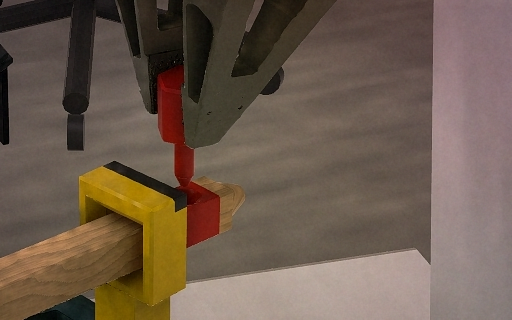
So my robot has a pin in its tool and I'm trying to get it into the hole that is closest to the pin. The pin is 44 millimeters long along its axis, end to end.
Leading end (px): (184, 184)
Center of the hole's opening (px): (184, 196)
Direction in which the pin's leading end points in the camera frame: [-0.02, 0.82, 0.57]
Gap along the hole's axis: 6.3 mm
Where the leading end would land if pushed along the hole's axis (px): (184, 200)
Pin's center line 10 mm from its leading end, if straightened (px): (184, 159)
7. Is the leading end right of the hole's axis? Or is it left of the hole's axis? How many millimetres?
0.0 mm
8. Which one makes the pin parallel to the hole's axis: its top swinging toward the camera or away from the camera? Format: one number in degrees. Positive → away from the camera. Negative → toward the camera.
+8
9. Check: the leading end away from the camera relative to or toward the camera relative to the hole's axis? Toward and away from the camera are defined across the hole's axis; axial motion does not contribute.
Toward
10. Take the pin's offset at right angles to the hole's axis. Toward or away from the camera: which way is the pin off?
Toward the camera
